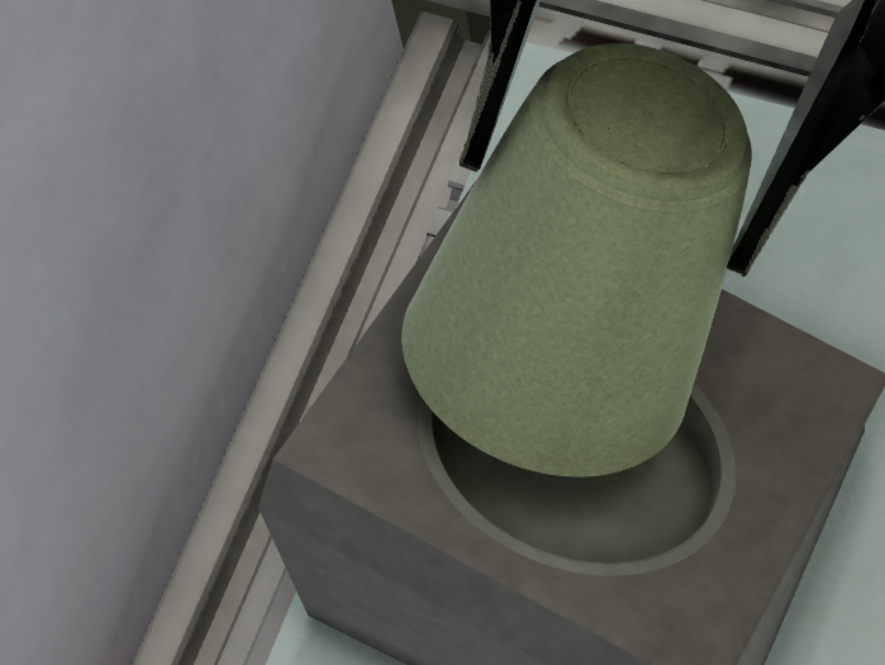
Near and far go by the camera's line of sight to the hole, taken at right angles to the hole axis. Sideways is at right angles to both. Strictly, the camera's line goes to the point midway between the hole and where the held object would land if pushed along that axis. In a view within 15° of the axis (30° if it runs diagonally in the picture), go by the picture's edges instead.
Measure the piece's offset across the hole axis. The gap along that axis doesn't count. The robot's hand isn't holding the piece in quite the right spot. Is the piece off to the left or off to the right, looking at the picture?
It's off to the left.
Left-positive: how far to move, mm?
-17 mm
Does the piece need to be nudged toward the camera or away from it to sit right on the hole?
Toward it
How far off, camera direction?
12 mm too far from the camera.
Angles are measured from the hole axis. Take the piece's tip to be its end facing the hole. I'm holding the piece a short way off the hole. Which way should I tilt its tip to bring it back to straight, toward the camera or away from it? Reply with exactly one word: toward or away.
away
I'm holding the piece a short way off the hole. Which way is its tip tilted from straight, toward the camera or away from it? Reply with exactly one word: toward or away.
toward
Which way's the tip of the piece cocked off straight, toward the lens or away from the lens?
Toward
